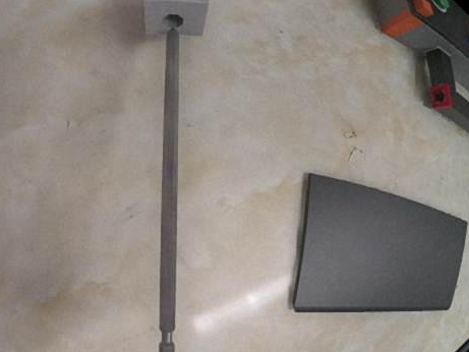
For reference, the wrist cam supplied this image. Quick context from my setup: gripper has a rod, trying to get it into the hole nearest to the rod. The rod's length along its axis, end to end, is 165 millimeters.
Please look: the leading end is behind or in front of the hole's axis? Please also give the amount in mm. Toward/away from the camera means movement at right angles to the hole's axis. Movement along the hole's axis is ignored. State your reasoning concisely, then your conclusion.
Leading end at (172, 29), hole at (172, 21)
Gap along the axis ≈ 3.6 mm
Pushed straight in, it lands at (173, 24)
Its miss has a component of 2.9 px away from the viewer
Scale that way ≈ 1.58 px/mm
Offset = 2.9 / 1.58 = 1.8 mm
=> 1.8 mm behind
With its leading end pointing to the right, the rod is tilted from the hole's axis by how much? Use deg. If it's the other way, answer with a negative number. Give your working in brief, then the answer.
Leading end at (172, 29)
50 mm back along its center line: (170, 121)
If it were straight, that would be at (170, 122)
The difference has a component of 0.5 px to the right
At about 2.95 px/mm, that's 0.5 / 2.95 = 0.2 mm
Its rear end leans asin(0.2 / 50) = 0° that way
=> 0
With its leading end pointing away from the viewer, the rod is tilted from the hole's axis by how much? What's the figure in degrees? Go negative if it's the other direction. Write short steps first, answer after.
If it were straight, the rod would be seen about 41° from end-on
It's seen about 41° from end-on
Its rear end leans 41 - 41 = 0°
=> 0
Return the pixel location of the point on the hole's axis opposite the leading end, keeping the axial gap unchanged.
(172, 26)
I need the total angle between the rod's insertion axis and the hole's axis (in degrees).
1
